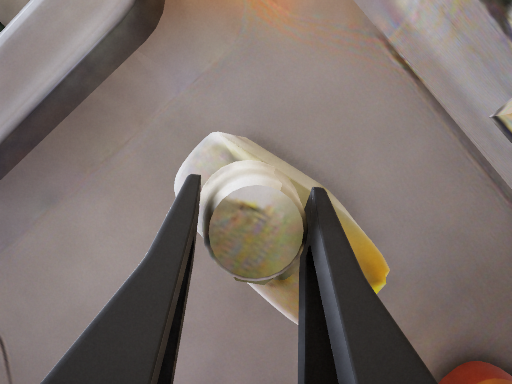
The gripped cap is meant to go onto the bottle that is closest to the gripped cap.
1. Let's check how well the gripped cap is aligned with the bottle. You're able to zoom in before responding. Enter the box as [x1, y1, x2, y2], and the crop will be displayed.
[100, 60, 340, 300]
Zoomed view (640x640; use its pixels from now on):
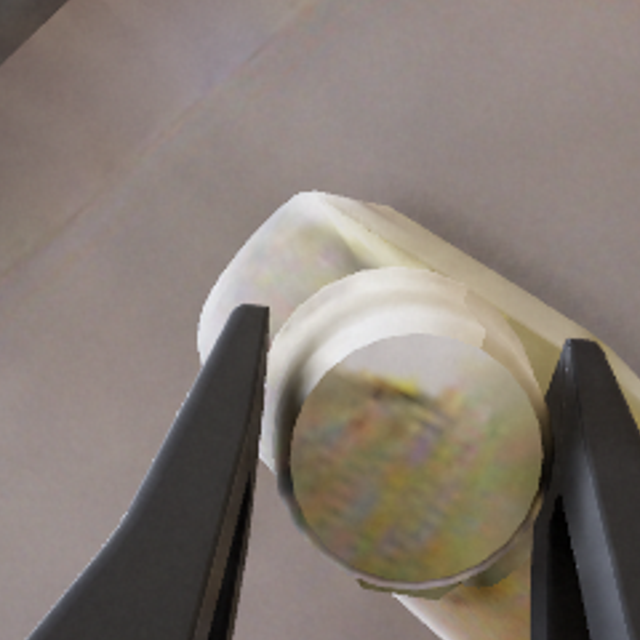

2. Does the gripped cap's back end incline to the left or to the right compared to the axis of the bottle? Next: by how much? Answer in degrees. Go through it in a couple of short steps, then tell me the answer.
Leading end at [395, 403]
20 mm back along its center line: [411, 443]
If it were straight, that would be at [374, 428]
The difference has a component of 36.0 px to the right
At about 10.51 px/mm, that's 36.0 / 10.51 = 3.4 mm
Its back end leans asin(3.4 / 20) = 10° that way, so its leading end points to the left
=> 10° right

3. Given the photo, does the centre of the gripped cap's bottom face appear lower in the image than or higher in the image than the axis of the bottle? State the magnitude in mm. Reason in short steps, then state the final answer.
Leading end at [395, 403], bottle at [412, 505]
Gap along the axis ≈ 18.9 mm
Pushed straight on, it lands at [411, 384]
Its miss has a component of 120.4 px toward the top of the picture
Scale that way ≈ 8.04 px/mm
Offset = 120.4 / 8.04 = 15.0 mm
=> 15.0 mm higher

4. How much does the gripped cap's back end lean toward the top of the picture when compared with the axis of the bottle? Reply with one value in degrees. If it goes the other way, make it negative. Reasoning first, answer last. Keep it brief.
Leading end at [395, 403]
20 mm back along its center line: [411, 443]
If it were straight, that would be at [374, 428]
The difference has a component of 14.4 px toward the bottom of the picture
At about 10.47 px/mm, that's 14.4 / 10.47 = 1.4 mm
Its back end leans asin(1.4 / 20) = 4° that way, so its leading end points toward the top of the picture
=> -4
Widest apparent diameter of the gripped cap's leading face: 274 px
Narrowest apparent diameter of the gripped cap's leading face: 267 px
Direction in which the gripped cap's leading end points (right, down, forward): [-0.09, -0.15, 0.98]
